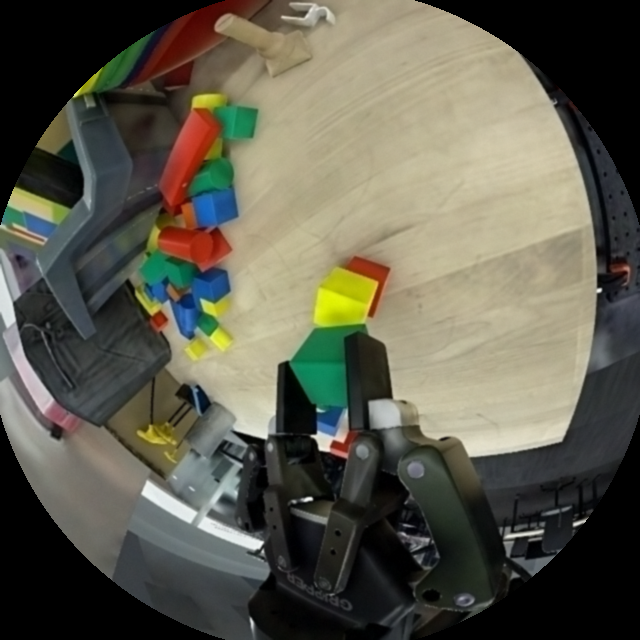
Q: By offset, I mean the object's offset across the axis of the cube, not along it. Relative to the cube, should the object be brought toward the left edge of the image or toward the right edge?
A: It should be brought toward the left edge.

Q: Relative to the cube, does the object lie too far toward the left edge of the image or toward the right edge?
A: It lies too far toward the right edge.

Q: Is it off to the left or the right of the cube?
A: right

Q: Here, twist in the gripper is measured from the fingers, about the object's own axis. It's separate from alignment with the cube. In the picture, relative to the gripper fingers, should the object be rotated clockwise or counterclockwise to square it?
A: It should be rotated counterclockwise.

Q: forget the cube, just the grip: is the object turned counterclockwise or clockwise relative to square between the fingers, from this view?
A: clockwise

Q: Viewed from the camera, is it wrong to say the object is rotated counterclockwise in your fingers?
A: Yes

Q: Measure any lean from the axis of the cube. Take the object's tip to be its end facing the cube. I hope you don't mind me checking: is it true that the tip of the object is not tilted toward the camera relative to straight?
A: Yes

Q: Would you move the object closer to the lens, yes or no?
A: Yes

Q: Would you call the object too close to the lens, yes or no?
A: No

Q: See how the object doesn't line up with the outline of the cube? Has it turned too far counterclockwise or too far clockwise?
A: counterclockwise

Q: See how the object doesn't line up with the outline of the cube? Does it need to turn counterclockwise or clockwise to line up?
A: clockwise
